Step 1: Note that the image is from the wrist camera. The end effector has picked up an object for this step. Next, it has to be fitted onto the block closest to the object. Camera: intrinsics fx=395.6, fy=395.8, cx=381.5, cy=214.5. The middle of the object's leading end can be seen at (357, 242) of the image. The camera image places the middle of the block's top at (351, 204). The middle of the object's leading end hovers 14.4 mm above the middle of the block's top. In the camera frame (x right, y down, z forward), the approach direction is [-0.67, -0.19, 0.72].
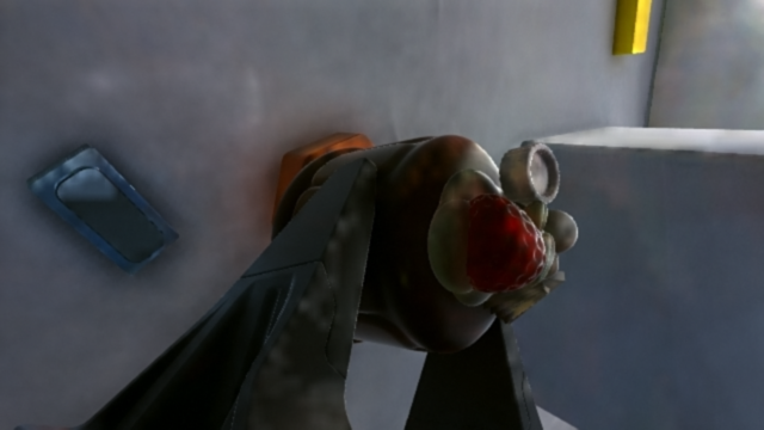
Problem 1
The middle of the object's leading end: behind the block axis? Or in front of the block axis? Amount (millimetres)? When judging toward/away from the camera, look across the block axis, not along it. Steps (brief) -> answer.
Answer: Leading end at (357, 242), block at (351, 204)
Gap along the axis ≈ 14.4 mm
Pushed straight on, it lands at (332, 233)
Its miss has a component of 8.9 px toward the viewer
Scale that way ≈ 2.16 px/mm
Offset = 8.9 / 2.16 = 4.1 mm
Answer: In front, 4.1 mm
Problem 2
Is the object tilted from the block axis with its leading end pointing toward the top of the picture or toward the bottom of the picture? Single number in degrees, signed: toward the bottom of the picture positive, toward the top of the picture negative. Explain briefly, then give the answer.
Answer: Leading end at (357, 242)
50 mm back along its center line: (491, 240)
If it were straight, that would be at (486, 292)
The difference has a component of 50.5 px toward the top of the picture
At about 4.13 px/mm, that's 50.5 / 4.13 = 12.2 mm
Its back end leans asin(12.2 / 50) = 14° that way, so its leading end points toward the bottom of the picture
Answer: 14
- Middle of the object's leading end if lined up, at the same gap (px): (377, 211)
